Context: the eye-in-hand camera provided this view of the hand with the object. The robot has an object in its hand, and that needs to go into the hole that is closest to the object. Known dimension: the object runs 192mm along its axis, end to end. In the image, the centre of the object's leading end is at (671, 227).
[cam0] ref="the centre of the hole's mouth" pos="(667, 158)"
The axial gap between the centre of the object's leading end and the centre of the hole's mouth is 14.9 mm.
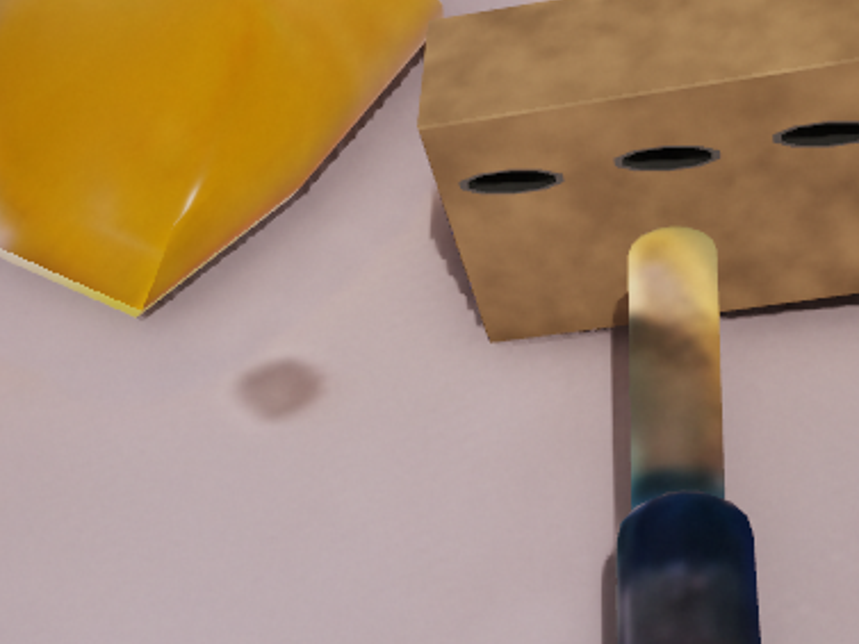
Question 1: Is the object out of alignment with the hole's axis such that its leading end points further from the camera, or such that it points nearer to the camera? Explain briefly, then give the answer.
If it were straight, the object would be seen about 41° from end-on
It's seen about 50° from end-on
Its back end leans 50 - 41 = 9° further from the camera, so its leading end points nearer to the camera
Answer: Nearer

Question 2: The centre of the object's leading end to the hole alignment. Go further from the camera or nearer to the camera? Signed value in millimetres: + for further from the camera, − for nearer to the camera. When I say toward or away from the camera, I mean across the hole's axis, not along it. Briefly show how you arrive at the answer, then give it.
Leading end at (671, 227), hole at (667, 158)
Gap along the axis ≈ 14.9 mm
Pushed straight in, it lands at (668, 163)
Its miss has a component of 4.5 px further from the camera
Scale that way ≈ 5.21 px/mm
Offset = 4.5 / 5.21 = 0.9 mm
Answer: -0.9

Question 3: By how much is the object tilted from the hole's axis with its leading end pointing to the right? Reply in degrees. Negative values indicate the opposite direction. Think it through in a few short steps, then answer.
Leading end at (671, 227)
50 mm back along its center line: (679, 518)
If it were straight, that would be at (683, 485)
The difference has a component of 5.2 px to the left
At about 7.66 px/mm, that's 5.2 / 7.66 = 0.7 mm
Its back end leans asin(0.7 / 50) = 1° that way, so its leading end points to the right
Answer: +1
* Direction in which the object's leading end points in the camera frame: [0.00, -0.87, 0.49]
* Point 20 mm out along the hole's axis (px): (671, 246)
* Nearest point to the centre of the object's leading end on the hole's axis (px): (670, 222)
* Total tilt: 9°
